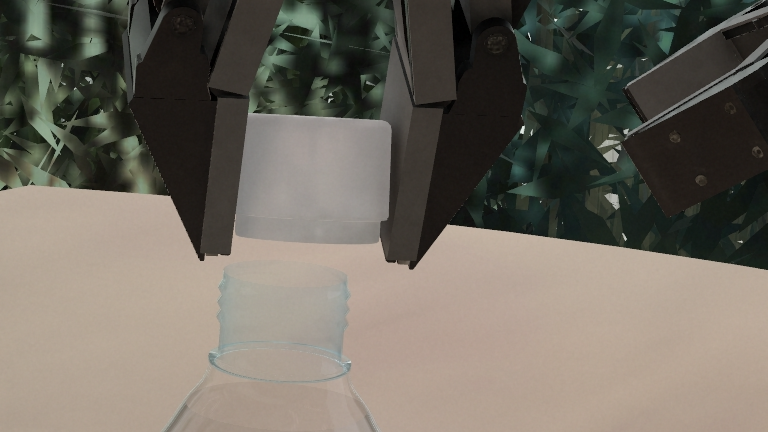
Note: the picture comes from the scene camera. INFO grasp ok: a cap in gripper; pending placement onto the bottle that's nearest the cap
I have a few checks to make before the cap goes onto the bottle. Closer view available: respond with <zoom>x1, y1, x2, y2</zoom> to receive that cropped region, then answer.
<zoom>150, 80, 410, 340</zoom>
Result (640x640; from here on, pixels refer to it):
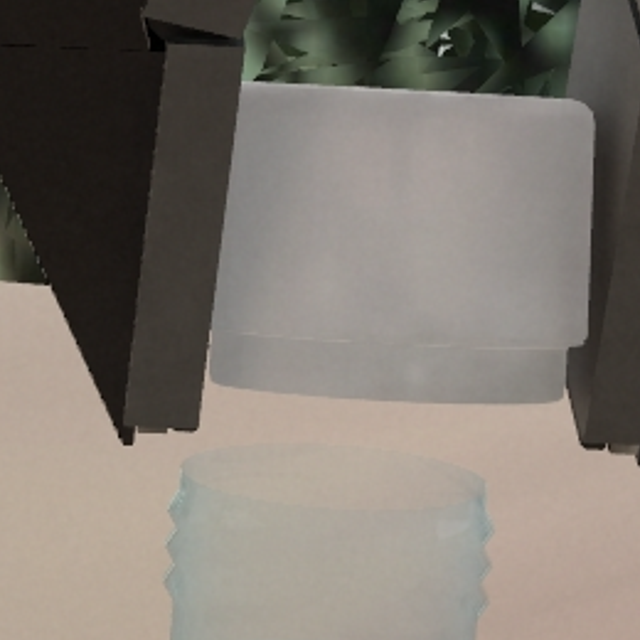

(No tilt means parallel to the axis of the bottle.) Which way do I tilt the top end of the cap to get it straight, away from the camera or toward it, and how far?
Toward the camera, 8 degrees

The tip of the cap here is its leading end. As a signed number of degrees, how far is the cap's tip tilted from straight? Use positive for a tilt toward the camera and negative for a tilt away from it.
+8°
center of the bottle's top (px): (332, 501)
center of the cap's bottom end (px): (386, 390)
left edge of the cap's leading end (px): (208, 381)
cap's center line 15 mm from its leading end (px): (396, 207)
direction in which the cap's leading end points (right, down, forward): [-0.05, 1.00, 0.05]
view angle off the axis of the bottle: 78°
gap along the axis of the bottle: 9.4 mm
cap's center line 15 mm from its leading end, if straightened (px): (398, 210)
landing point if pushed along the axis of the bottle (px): (379, 503)
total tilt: 8°
